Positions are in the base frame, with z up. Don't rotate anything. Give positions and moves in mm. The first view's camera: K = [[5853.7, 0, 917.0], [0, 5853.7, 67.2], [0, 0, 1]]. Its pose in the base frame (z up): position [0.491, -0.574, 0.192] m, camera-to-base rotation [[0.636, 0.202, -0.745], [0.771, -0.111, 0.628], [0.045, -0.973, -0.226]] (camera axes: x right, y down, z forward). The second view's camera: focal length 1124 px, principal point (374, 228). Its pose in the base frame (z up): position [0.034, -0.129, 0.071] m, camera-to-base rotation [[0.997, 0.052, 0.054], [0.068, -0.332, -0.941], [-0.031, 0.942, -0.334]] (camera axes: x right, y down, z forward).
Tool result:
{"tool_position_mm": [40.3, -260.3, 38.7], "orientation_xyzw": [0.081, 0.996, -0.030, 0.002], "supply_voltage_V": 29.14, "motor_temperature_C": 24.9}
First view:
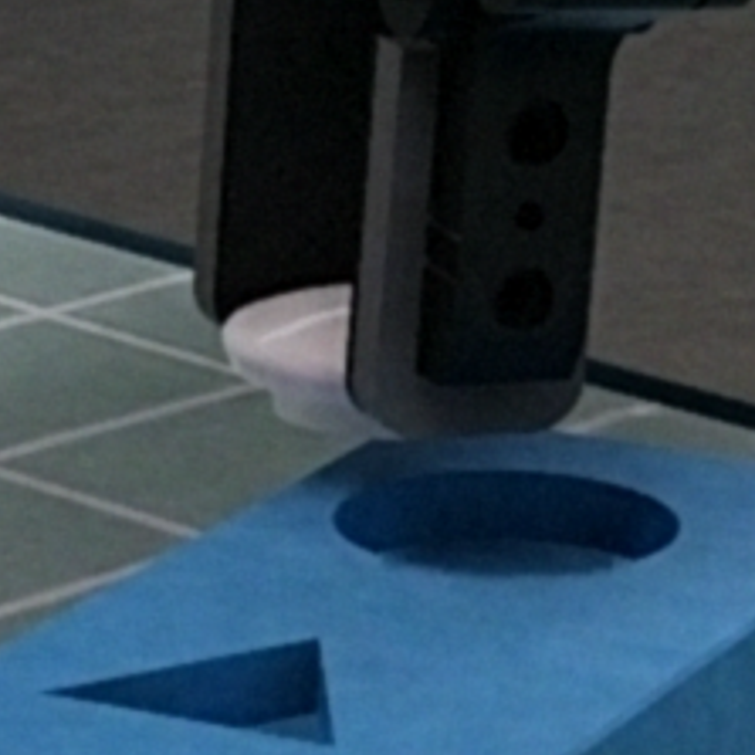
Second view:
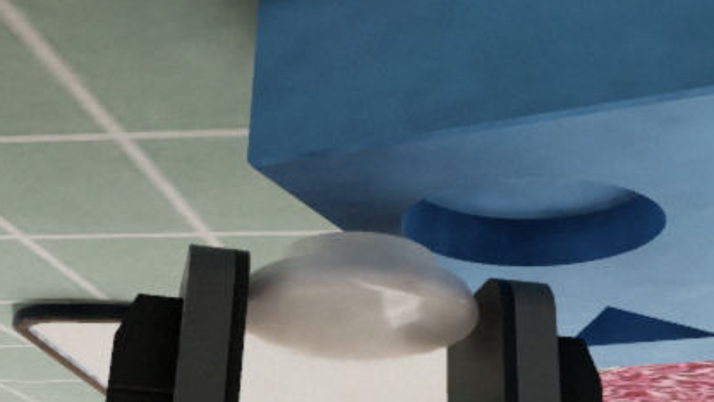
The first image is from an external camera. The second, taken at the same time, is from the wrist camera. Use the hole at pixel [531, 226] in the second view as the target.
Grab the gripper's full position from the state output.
[40.3, -260.3, 38.7]
